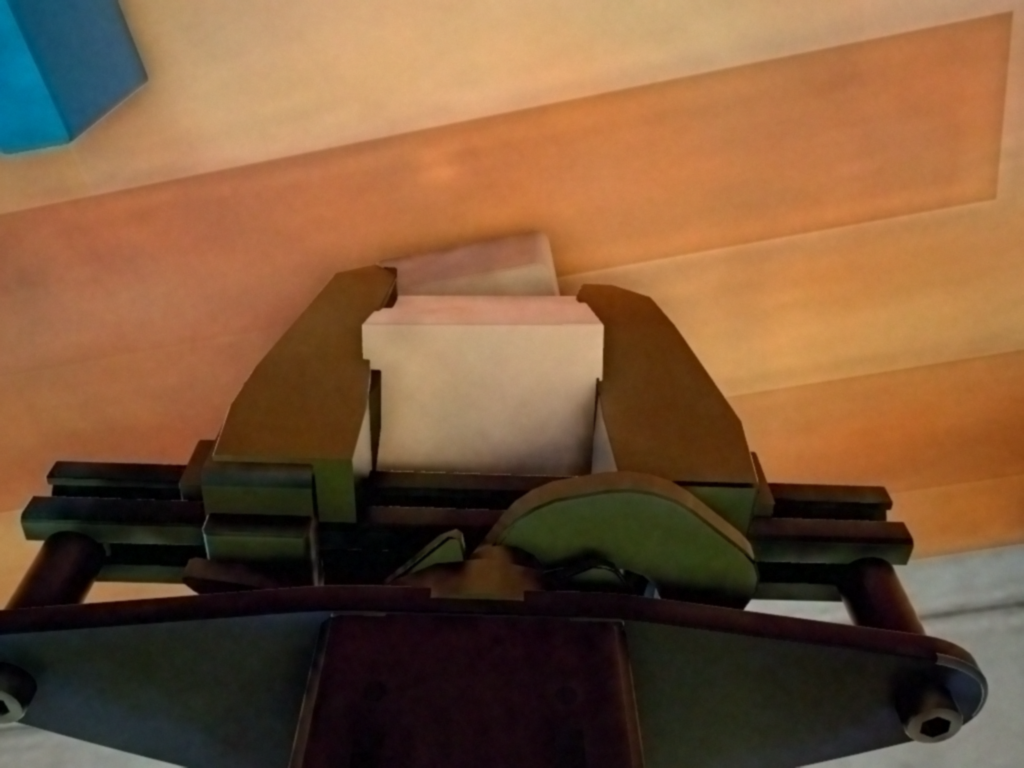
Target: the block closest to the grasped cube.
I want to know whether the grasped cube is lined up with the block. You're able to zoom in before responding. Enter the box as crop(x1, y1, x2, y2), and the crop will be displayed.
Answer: crop(230, 130, 760, 660)
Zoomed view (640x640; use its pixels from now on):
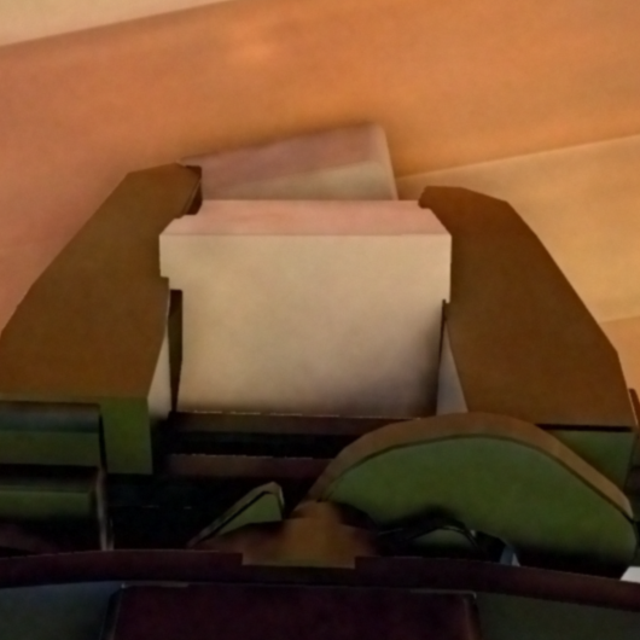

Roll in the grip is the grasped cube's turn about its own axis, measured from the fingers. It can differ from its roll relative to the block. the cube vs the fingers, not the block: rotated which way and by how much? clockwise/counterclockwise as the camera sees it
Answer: counterclockwise, 2°

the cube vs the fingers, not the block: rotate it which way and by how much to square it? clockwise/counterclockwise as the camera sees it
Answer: clockwise, 2°

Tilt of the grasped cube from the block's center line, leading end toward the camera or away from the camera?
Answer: away

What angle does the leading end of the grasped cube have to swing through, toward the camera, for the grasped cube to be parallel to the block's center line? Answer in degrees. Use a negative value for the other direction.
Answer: 21

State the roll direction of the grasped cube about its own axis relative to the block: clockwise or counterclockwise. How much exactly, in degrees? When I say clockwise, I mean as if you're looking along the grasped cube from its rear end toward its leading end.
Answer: clockwise, 12°

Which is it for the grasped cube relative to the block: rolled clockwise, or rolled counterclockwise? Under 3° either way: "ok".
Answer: clockwise

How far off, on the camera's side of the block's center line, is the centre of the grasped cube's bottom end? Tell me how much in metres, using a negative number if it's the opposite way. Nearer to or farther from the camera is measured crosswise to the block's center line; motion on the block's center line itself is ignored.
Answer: -0.0001
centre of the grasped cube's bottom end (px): [307, 310]
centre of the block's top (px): [294, 279]
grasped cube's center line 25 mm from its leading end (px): [306, 361]
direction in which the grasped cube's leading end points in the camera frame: [-0.02, -0.21, 0.98]
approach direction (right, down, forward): [0.01, -0.55, 0.84]
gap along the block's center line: 0.0073 m
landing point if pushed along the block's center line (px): [309, 280]
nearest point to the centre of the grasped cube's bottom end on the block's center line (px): [291, 309]
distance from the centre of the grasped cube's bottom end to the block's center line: 0.0021 m
